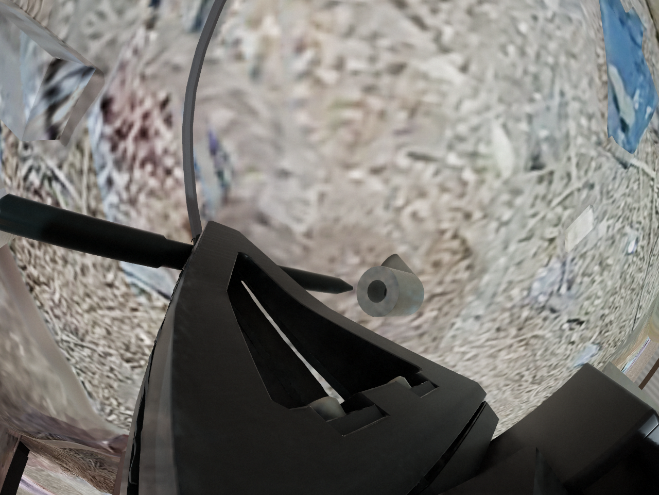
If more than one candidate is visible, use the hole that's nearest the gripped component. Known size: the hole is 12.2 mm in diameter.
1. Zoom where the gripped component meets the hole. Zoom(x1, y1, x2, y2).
zoom(290, 240, 390, 340)
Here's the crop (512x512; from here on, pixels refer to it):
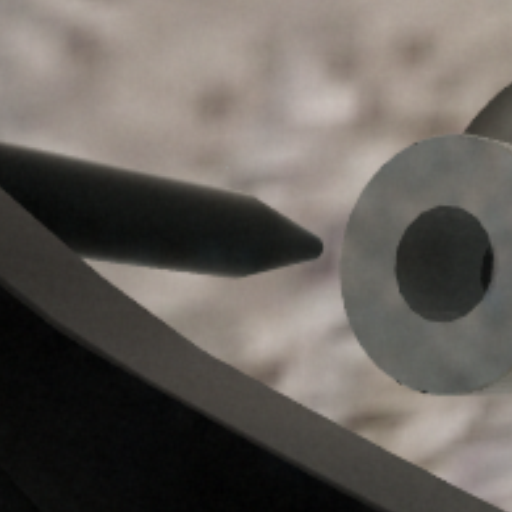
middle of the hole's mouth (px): (443, 263)
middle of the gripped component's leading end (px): (324, 249)
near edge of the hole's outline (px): (493, 269)
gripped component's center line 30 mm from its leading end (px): (112, 214)
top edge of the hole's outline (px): (450, 204)
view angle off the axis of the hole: 33°
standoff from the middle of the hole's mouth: 20.6 mm
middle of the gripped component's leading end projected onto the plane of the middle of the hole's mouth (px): (442, 263)
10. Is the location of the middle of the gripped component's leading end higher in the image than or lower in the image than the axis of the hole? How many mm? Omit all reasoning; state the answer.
higher, 0.1 mm
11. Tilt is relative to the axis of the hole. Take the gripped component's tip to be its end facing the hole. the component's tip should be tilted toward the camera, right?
yes
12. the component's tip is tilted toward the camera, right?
no
